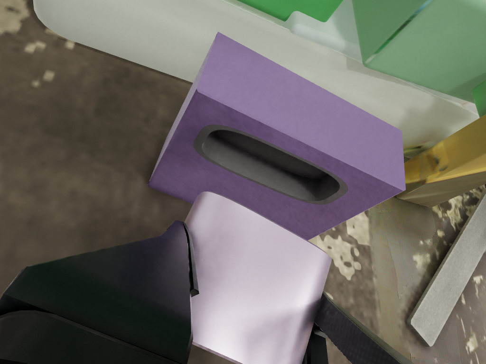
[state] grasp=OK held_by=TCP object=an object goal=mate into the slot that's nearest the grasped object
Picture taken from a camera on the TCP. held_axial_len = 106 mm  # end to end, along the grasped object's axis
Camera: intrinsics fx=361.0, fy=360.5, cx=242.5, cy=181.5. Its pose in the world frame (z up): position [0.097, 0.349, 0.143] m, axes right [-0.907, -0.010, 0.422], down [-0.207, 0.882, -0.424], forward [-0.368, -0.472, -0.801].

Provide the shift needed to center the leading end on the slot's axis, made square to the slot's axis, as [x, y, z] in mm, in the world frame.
[2.2, -0.4, 1.3]
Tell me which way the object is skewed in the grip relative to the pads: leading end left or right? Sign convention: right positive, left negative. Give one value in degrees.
1
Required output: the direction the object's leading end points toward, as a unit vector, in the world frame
[-0.32, -0.93, 0.17]
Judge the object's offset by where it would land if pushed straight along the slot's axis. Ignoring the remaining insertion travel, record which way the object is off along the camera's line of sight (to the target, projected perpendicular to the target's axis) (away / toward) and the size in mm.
Away, 2.1 mm
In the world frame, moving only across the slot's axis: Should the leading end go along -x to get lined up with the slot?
no
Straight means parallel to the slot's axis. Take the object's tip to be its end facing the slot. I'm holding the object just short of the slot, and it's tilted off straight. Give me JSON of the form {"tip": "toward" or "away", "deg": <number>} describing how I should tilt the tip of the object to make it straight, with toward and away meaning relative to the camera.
{"tip": "away", "deg": 6}
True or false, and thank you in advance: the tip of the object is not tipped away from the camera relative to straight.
True
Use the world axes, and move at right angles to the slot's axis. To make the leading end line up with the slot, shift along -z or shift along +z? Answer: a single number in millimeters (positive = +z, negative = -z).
1.3
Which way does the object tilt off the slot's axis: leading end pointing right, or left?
right
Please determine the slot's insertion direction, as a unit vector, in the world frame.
[-0.20, -0.98, 0.00]
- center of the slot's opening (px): (271, 168)
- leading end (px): (266, 226)
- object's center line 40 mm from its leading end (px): (222, 338)
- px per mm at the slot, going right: 2.6
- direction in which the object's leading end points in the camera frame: [0.37, -0.83, 0.42]
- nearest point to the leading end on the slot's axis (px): (262, 222)
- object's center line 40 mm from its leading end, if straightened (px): (245, 344)
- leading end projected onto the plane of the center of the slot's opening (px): (275, 172)
